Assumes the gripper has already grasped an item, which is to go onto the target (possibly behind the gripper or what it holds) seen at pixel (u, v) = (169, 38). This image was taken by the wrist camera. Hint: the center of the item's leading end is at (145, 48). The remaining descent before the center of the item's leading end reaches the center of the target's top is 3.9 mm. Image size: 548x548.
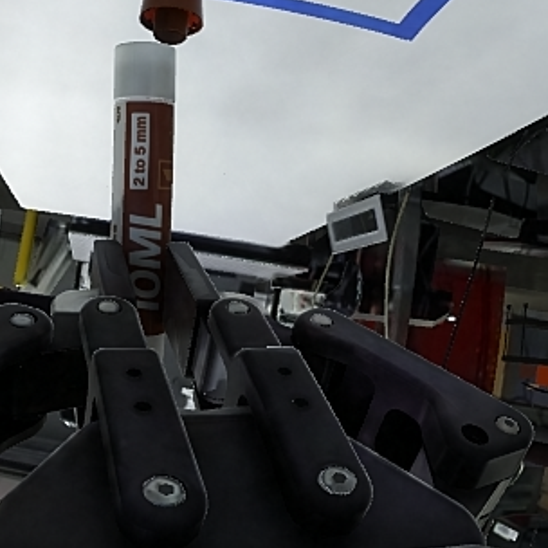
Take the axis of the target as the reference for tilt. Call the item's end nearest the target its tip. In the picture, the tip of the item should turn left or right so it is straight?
right
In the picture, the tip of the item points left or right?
left
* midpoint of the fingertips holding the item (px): (138, 273)
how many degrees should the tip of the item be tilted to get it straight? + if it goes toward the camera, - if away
-13°
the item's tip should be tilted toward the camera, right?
no
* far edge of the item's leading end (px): (144, 54)
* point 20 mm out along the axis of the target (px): (163, 101)
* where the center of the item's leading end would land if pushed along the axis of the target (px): (146, 36)
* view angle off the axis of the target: 62°
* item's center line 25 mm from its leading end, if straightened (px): (135, 128)
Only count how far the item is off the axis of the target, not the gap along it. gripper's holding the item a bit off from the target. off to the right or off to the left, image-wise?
to the left
